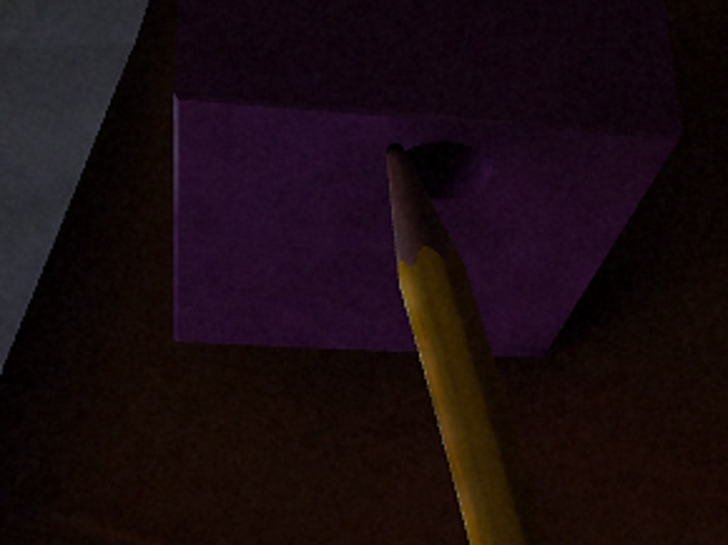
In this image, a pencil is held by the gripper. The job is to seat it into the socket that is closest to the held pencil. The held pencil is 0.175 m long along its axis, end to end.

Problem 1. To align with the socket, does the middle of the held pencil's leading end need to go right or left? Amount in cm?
0.5 cm right

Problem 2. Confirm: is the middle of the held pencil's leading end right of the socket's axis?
No

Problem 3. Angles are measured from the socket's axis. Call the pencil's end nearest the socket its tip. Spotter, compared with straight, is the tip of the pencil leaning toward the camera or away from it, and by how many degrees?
Away from the camera, 2.7°

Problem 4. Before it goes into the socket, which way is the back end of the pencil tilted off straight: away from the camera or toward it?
The back end is tilted 2.7° toward the camera.

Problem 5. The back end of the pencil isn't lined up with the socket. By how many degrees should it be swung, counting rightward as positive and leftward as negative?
-11.7°

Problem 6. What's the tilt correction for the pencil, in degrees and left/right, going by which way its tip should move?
11.7° right

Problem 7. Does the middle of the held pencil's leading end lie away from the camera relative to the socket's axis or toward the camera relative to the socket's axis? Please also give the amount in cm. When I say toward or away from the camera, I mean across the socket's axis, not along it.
0.9 cm toward

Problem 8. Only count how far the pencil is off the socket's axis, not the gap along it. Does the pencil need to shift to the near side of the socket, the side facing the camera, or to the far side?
far
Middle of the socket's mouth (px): (440, 171)
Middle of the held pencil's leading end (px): (393, 145)
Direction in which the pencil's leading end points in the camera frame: [-0.24, -0.87, 0.43]
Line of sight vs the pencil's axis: 54.2 degrees
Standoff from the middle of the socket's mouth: 0.2 cm
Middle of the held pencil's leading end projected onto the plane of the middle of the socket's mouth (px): (393, 131)
